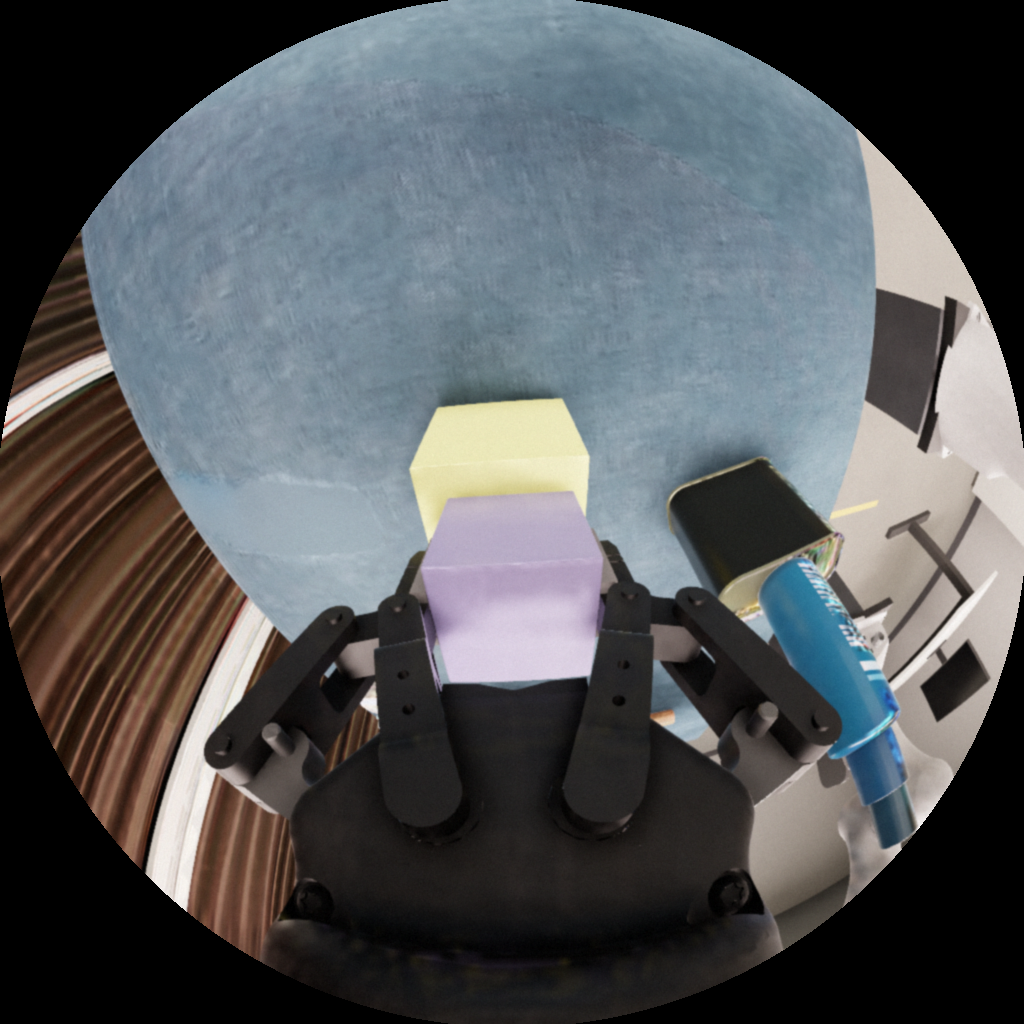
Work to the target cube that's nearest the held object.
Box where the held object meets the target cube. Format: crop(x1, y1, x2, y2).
crop(370, 320, 690, 640)
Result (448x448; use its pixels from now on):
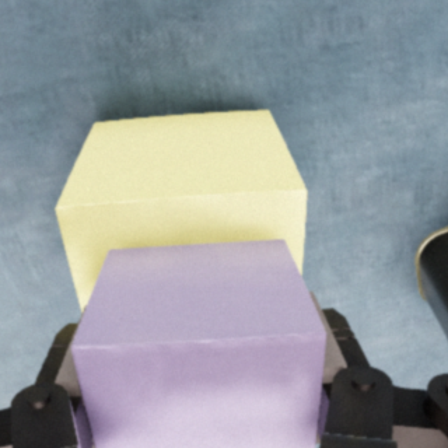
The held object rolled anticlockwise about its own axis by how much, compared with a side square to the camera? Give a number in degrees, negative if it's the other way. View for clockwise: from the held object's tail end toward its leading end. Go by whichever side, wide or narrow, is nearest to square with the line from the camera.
+2
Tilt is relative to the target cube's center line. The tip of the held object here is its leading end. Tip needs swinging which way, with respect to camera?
Toward the camera.
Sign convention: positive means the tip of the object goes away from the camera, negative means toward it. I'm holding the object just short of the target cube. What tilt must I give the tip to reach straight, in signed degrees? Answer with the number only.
-12
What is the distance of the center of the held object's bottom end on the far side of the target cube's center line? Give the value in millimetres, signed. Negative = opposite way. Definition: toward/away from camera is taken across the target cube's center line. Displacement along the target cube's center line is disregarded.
+3.0
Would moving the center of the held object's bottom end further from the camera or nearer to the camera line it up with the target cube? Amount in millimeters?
Nearer, 3.0 mm
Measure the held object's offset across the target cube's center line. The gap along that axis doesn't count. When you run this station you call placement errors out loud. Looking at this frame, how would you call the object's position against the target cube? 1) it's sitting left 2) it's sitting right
2
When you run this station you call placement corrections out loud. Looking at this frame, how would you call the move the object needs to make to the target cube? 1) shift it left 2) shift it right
1
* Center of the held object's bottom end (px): (201, 320)
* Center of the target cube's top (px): (189, 297)
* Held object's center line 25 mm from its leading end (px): (202, 369)
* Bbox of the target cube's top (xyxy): [53, 189, 309, 377]
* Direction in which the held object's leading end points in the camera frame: [-0.01, -0.42, 0.91]
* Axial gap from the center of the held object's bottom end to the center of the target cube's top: 7.3 mm
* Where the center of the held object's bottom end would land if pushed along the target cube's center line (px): (200, 304)
